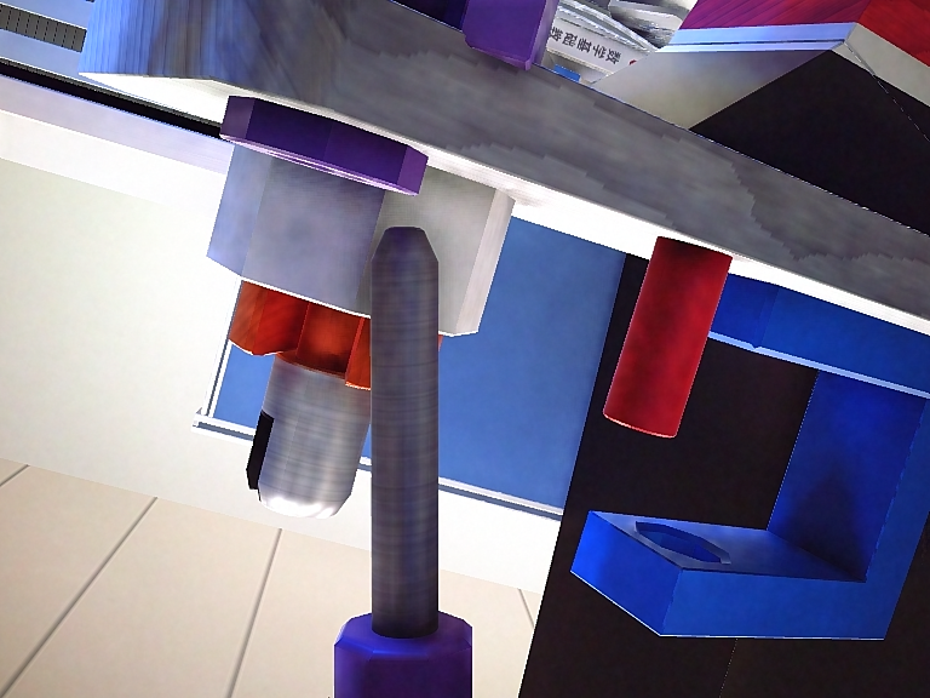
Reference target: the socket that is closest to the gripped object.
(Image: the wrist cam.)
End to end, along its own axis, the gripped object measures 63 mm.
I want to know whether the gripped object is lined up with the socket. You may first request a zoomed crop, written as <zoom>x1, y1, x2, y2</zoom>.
<zoom>130, 50, 650, 570</zoom>
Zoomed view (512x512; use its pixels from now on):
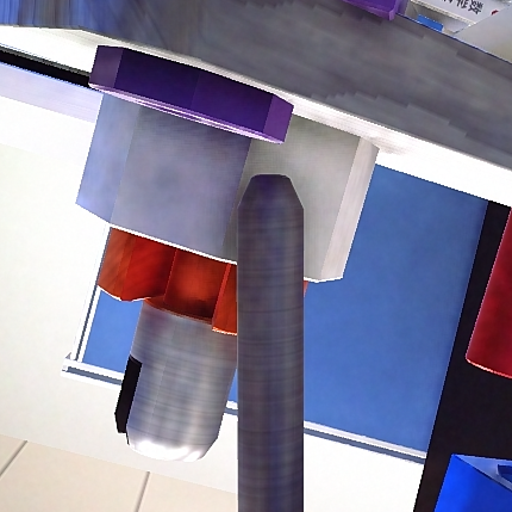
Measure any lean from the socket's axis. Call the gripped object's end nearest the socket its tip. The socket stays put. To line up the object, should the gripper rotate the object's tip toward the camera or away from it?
Rotate the tip 5° toward the camera.
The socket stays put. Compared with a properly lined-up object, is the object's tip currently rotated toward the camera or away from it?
The tip is rotated 5° away from the camera.
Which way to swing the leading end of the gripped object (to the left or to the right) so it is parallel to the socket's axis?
right
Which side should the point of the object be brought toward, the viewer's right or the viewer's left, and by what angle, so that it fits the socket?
The viewer's right, 16°
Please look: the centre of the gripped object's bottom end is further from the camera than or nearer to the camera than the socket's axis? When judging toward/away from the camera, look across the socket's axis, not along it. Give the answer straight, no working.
further
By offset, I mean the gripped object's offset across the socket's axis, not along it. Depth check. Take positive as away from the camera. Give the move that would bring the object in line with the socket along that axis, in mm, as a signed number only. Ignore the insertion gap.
-4.4
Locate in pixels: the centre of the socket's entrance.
[187, 116]
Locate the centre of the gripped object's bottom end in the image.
[270, 175]
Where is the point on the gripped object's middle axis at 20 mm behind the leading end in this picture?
[270, 368]
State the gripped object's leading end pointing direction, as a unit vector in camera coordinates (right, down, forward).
[0.00, -1.00, -0.06]
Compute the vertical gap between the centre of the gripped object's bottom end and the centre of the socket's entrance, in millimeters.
3.3 mm
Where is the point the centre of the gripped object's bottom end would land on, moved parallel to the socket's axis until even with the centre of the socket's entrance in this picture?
[278, 144]
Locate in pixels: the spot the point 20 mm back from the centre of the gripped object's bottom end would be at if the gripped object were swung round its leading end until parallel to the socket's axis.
[218, 358]
